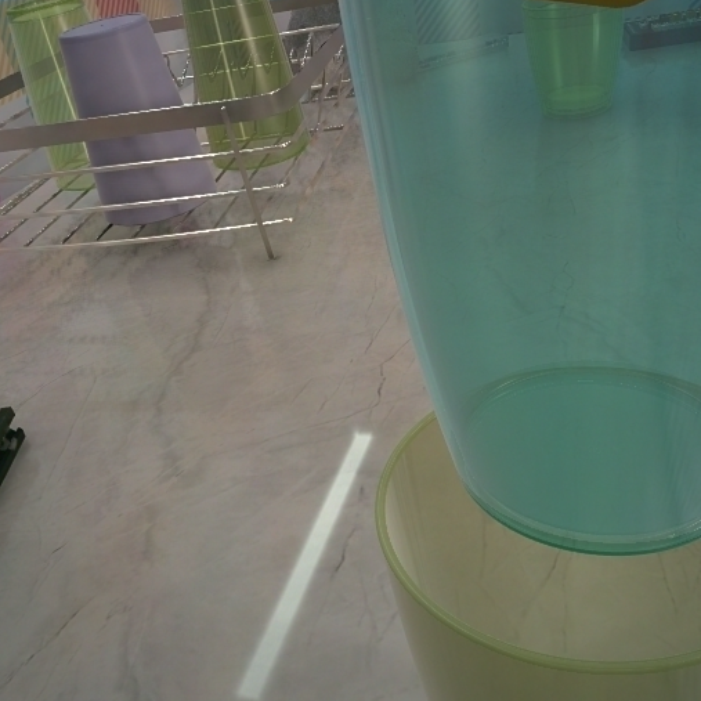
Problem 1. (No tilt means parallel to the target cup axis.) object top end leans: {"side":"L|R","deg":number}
{"side":"R","deg":3}
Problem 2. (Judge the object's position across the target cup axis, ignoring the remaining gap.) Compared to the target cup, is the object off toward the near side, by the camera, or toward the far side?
Toward the far side, 4 mm.
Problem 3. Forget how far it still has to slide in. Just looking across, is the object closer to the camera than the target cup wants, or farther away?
farther away
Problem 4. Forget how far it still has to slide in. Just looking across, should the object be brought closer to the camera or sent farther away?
closer
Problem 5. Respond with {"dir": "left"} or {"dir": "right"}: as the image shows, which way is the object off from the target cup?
{"dir": "right"}
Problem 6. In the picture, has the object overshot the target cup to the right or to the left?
It has overshot to the right.
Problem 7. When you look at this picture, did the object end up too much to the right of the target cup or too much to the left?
right
